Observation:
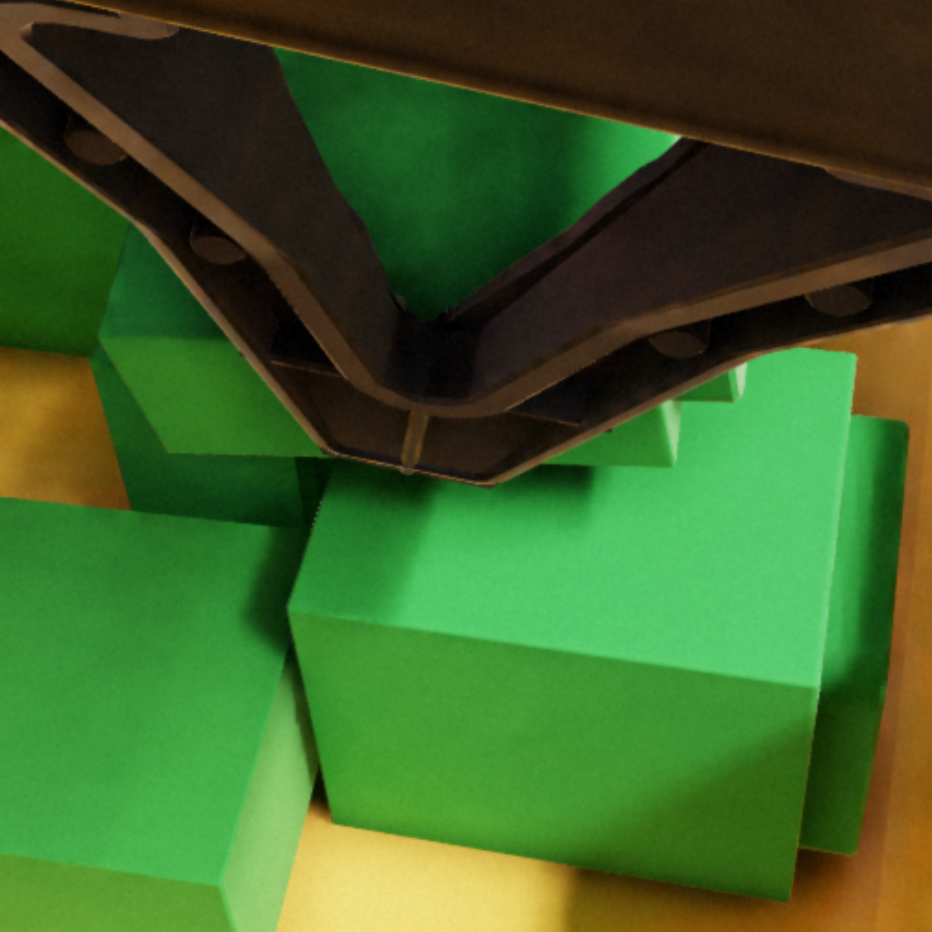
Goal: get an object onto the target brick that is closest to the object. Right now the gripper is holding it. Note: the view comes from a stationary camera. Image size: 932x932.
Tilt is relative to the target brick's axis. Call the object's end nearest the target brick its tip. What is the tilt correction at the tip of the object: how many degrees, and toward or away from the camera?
8° toward the camera

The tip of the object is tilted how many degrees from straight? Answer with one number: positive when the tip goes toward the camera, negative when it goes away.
-8°

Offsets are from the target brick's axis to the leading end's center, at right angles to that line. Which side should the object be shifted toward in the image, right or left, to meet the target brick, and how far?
Right, 9.6 mm

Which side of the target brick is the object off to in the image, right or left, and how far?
Left, 9.6 mm

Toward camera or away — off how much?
12.1 mm away from the camera.

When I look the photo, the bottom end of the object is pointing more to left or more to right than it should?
right

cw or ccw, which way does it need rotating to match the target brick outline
cw

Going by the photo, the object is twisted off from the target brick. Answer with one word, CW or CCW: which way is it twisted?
CCW

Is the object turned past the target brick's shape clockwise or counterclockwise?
counterclockwise
